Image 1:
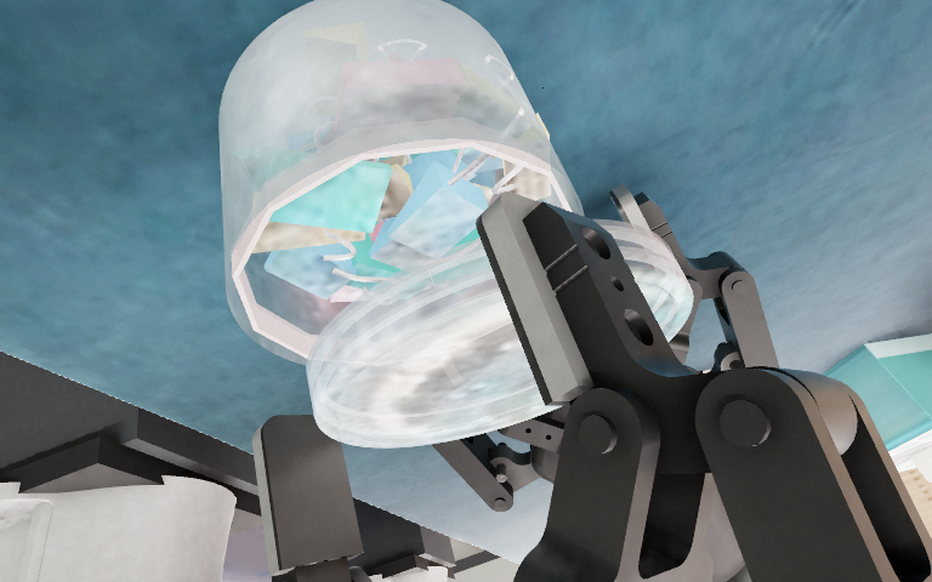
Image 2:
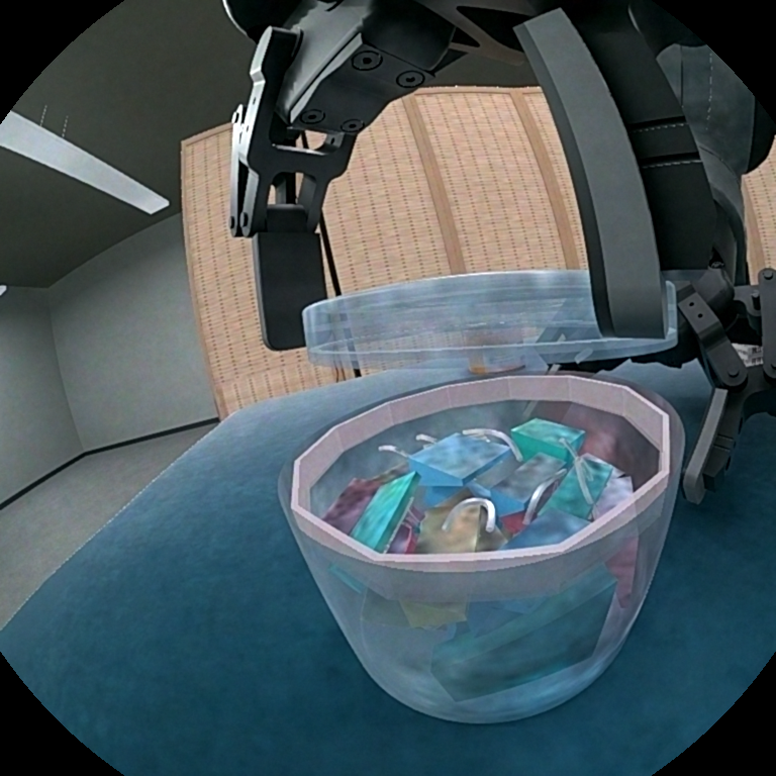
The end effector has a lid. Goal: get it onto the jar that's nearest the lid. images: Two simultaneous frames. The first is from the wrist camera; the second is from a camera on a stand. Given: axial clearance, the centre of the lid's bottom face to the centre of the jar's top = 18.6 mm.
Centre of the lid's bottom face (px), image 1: (495, 335)
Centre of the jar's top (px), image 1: (415, 277)
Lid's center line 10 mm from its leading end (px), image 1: (506, 368)
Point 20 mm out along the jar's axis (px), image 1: (432, 338)
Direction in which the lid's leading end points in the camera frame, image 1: [-0.29, -0.84, 0.46]
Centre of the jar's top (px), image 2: (476, 425)
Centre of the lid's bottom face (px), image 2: (492, 337)
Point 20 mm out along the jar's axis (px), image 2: (463, 345)
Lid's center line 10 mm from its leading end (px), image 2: (489, 302)
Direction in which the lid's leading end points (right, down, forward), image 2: [0.11, 0.97, 0.20]
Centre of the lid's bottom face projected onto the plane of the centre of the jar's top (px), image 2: (501, 399)
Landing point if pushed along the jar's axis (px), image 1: (477, 282)
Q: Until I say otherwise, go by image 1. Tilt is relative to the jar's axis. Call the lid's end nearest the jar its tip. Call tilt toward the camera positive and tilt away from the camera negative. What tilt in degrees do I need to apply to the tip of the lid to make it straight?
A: -6°
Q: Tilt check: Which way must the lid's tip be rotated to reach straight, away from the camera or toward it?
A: The tip must be rotated 6° away from the camera.
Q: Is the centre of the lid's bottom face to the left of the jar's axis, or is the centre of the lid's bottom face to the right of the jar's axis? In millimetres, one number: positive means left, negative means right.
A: -16.2
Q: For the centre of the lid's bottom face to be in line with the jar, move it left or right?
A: Left
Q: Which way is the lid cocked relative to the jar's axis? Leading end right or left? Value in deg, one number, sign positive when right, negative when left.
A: -1
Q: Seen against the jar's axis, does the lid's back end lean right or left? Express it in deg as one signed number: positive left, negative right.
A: -1
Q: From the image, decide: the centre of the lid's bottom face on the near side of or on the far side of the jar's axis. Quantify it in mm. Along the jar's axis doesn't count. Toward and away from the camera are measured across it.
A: 11.4 mm to the far side
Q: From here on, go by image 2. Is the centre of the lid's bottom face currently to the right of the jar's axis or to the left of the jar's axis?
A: Right
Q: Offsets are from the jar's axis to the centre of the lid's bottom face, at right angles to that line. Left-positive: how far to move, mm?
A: 7.7 mm
